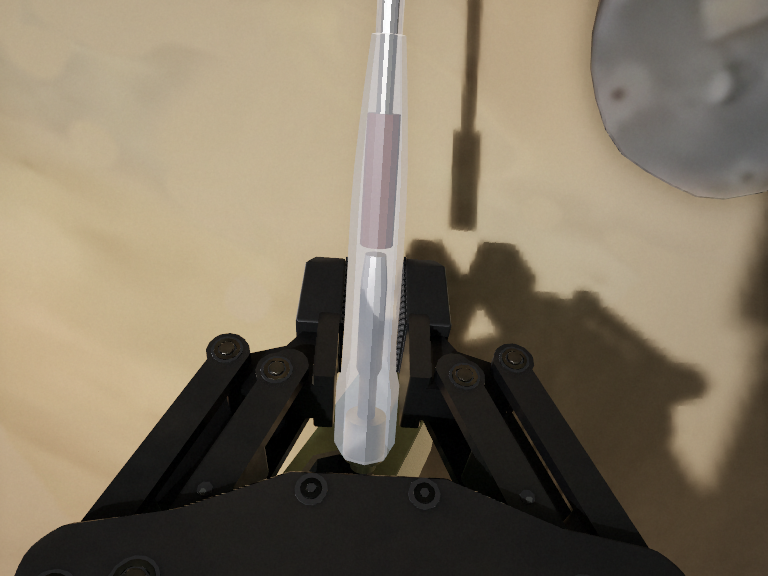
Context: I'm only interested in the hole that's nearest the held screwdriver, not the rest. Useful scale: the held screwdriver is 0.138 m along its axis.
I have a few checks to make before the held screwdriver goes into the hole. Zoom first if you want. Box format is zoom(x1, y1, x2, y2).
zoom(200, 276, 500, 576)
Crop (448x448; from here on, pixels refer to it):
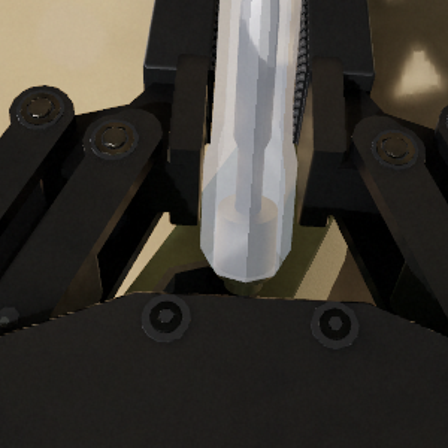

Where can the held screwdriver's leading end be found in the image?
(243, 286)

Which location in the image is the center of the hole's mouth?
(206, 298)

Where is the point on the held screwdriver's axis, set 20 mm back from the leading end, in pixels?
(250, 173)

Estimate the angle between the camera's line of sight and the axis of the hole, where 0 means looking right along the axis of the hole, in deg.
45.8

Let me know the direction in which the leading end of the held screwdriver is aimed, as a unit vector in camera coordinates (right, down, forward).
[-0.06, 0.94, 0.32]

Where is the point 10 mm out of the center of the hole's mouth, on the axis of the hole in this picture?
(211, 250)

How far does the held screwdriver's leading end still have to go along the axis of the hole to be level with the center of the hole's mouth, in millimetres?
6 mm

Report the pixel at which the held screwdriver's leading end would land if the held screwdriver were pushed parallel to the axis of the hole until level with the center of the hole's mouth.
(239, 312)

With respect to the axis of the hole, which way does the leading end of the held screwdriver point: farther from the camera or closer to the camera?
closer

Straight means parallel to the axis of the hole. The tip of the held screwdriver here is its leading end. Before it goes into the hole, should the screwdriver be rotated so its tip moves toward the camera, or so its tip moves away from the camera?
It should be rotated so its tip moves away from the camera.

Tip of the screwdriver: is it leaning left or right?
Right.

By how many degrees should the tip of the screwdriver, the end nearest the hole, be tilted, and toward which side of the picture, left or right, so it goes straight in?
3.5° to the left

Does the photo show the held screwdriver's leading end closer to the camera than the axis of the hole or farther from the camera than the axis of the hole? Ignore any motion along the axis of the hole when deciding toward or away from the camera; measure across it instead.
closer
